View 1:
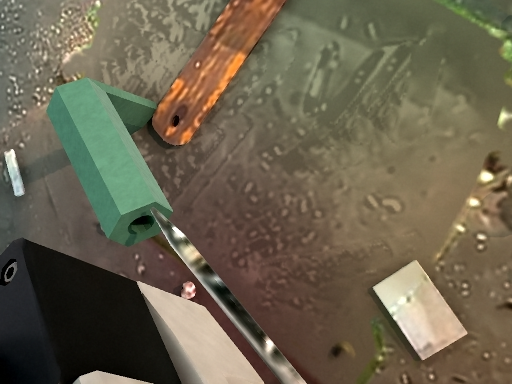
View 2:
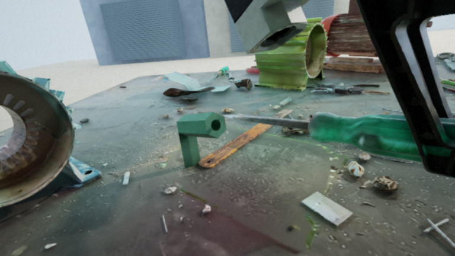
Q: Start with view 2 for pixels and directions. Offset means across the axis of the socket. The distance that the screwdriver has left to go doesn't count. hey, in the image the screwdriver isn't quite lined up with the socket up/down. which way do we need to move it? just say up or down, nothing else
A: down
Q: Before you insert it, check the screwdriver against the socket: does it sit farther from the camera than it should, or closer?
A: Farther
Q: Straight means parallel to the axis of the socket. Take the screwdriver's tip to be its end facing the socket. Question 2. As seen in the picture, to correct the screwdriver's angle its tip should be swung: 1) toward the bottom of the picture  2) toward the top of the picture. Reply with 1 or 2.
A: 1
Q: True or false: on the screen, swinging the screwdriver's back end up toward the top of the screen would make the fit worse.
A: False
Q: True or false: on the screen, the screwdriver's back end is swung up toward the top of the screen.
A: False
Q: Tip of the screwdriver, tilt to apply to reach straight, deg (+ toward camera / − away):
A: -8°
